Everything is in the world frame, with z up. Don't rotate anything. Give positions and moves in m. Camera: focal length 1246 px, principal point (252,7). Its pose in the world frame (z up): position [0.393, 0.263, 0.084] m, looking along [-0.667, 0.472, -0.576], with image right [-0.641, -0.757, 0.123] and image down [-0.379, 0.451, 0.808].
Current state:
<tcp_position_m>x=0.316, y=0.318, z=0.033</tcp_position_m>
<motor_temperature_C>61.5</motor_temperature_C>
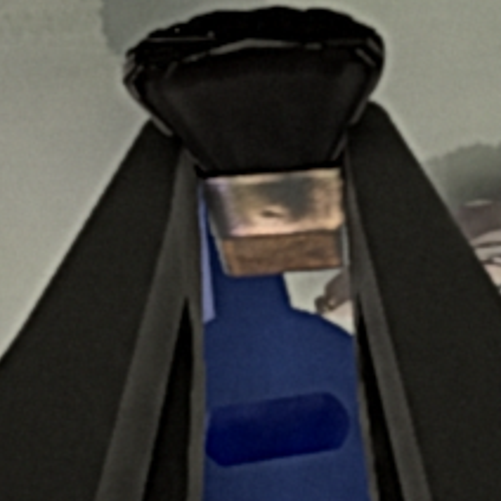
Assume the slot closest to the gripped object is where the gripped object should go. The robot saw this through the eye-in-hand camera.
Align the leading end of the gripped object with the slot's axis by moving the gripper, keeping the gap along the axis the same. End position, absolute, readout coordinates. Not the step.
x=0.316, y=0.318, z=0.042

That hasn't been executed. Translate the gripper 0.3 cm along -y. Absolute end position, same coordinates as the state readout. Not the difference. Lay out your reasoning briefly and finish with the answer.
Now at x=0.316, y=0.318, z=0.033
Move by x=0.000, y=-0.003, z=0.000
x: 0.316 + 0.000 = 0.316
y: 0.318 - 0.003 = 0.315
z: 0.033 + 0.000 = 0.033
Final answer: x=0.316, y=0.315, z=0.033
